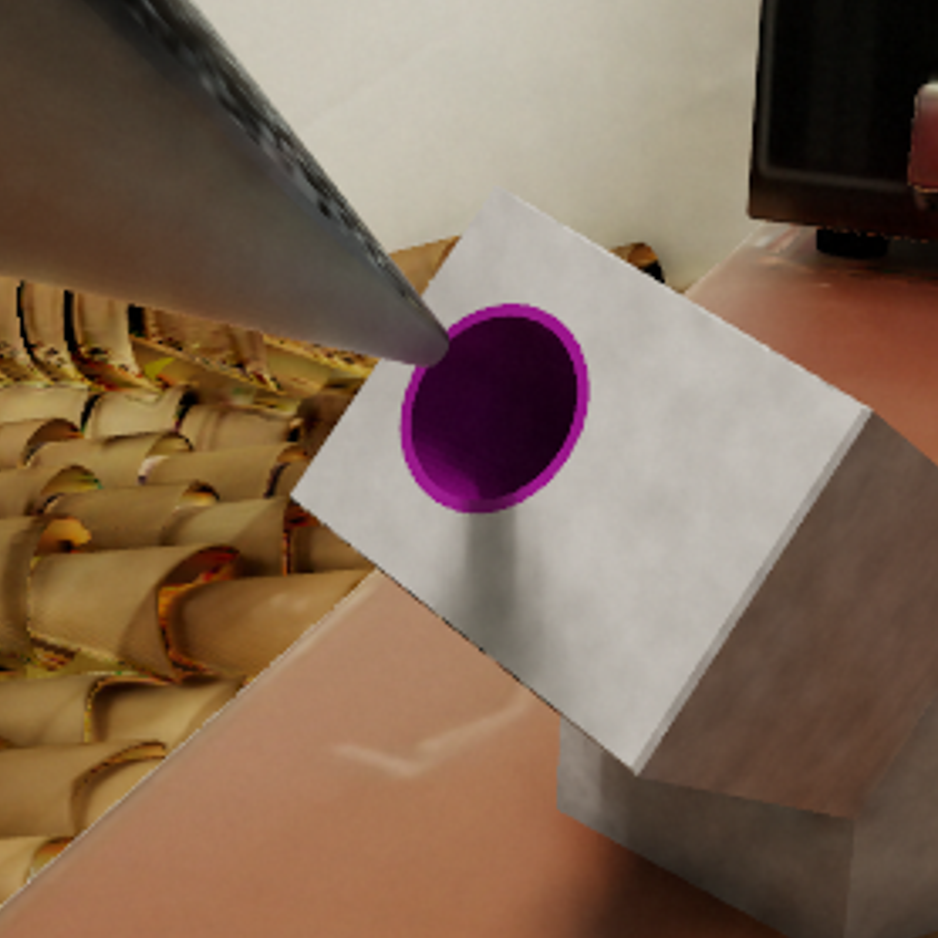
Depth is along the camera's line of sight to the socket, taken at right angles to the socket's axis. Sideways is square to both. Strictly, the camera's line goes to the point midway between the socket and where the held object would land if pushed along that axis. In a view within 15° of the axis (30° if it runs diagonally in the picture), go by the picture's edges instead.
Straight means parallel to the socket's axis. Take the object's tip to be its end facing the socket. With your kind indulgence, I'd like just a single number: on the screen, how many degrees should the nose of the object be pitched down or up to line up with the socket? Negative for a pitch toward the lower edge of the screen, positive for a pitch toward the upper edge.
+2°

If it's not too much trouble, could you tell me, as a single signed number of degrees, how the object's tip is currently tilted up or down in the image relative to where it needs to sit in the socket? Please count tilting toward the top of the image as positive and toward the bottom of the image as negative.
-2°

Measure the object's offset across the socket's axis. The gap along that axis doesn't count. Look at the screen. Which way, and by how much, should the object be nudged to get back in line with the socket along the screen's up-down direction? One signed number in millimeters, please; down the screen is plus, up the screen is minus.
+2.0 mm

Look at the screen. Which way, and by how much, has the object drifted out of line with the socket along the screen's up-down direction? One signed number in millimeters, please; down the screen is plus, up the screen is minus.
-2.0 mm

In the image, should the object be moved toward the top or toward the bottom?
Bottom
